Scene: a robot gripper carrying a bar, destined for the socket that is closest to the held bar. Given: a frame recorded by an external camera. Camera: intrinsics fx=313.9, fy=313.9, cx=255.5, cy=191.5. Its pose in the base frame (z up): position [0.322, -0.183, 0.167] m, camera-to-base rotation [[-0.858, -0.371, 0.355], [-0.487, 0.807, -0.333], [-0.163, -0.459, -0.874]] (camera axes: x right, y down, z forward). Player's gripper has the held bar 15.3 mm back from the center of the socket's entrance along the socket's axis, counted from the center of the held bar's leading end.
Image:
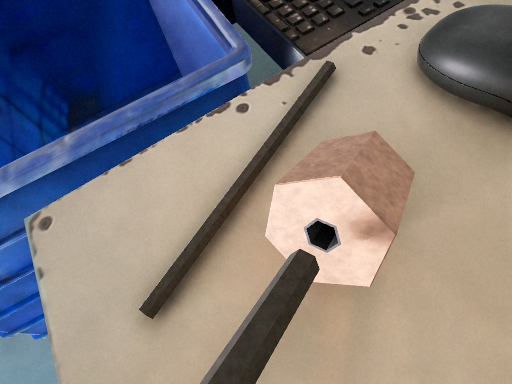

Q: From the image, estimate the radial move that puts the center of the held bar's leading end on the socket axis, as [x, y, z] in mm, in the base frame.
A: [-0.2, 0.0, 0.0]
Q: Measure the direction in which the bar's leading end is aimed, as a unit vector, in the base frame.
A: [-0.01, -0.88, -0.48]
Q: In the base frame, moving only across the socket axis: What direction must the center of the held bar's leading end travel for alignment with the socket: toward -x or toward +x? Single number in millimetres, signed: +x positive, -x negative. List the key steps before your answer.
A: Move to the right ≈ 0.2 mm, along [-0.98, 0.10, -0.16]
Move further from the camera ≈ -0.1 mm, along [0.19, 0.53, -0.82]
x: 0.2 × -0.98 + -0.1 × 0.19 = -0.2 mm
So: -0.2
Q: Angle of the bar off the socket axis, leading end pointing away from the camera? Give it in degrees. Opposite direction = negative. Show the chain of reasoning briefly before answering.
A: If it were straight, the bar would be seen about 45° from end-on
It's seen about 49° from end-on
Its tail end leans 49 - 45 = 4° further from the camera, so its leading end points nearer to the camera
So: -4
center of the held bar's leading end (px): (304, 261)
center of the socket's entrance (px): (321, 235)
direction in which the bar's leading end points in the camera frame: [0.52, -0.49, 0.70]
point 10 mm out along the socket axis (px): (311, 252)
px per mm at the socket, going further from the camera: 2.2
